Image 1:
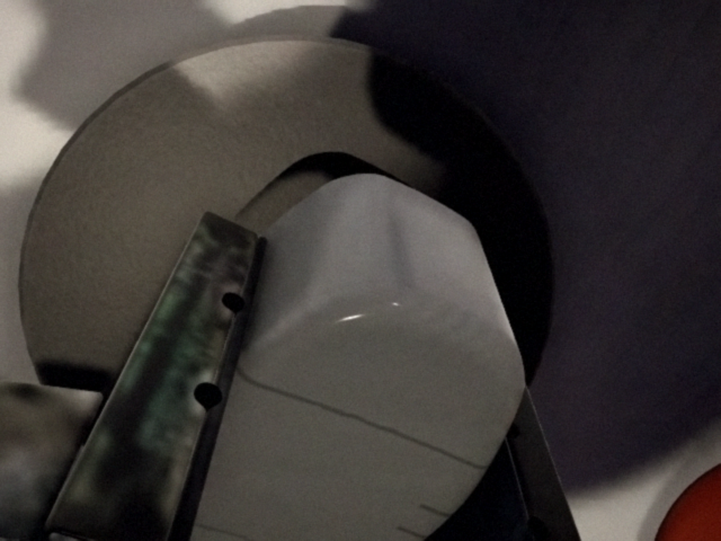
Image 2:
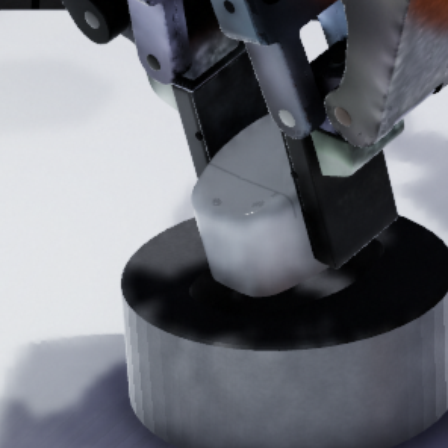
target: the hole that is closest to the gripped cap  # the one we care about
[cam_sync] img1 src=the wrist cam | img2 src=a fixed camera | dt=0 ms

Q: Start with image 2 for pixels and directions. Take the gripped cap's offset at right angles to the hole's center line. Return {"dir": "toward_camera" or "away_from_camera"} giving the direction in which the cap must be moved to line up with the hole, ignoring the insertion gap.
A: {"dir": "toward_camera"}
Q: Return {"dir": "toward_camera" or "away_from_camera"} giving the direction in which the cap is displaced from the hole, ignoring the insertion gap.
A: {"dir": "away_from_camera"}
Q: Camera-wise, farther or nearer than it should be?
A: Farther
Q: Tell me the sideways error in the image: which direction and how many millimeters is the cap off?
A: Right, 3.5 mm
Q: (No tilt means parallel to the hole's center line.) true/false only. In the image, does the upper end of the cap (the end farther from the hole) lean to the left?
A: true
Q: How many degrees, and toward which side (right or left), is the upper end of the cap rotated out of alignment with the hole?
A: 9.2° to the left
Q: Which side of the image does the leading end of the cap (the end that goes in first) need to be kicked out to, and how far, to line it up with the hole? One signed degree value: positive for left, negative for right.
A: 9.2°
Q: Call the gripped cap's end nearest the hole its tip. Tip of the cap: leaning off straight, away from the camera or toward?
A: Away
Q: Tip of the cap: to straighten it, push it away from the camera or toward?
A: Toward
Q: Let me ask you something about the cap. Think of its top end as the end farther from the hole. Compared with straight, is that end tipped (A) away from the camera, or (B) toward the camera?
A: B
